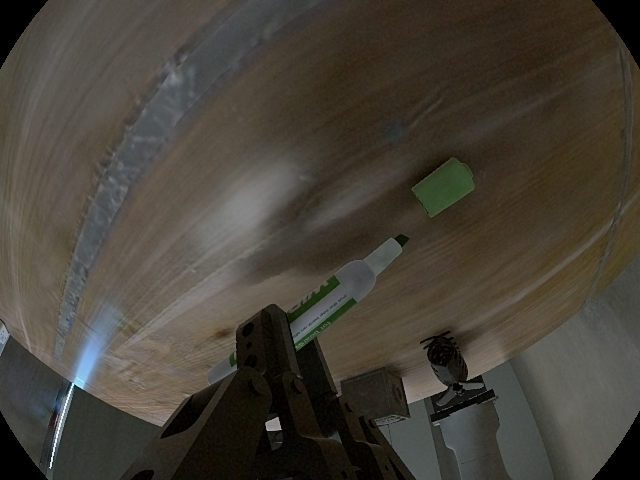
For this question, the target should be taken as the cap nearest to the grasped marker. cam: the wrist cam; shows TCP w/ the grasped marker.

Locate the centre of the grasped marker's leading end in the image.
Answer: (408, 235)
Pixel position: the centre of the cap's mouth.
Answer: (421, 203)
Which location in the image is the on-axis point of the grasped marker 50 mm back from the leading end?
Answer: (322, 309)
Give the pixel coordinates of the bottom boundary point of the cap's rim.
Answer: (429, 215)
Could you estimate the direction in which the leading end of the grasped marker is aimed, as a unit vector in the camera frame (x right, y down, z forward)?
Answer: [0.77, -0.64, 0.00]
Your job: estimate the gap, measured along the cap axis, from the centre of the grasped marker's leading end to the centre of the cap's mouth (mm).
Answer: 13.2 mm
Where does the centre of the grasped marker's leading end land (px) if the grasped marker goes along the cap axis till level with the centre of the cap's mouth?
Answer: (432, 219)
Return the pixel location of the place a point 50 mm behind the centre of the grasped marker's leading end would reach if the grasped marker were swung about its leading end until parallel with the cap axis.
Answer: (323, 290)
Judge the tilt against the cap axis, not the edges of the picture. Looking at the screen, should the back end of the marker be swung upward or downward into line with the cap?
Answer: upward
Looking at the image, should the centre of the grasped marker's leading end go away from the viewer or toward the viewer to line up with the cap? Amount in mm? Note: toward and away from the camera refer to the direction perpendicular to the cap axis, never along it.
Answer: Unclear from this view: somewhere between 21.0 mm toward and 8.0 mm away. I'd look again from closer, or from another side.
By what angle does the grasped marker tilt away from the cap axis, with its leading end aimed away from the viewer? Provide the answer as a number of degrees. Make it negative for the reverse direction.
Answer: 20.2
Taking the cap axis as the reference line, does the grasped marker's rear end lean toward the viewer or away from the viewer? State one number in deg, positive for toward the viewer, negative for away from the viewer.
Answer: 20.2
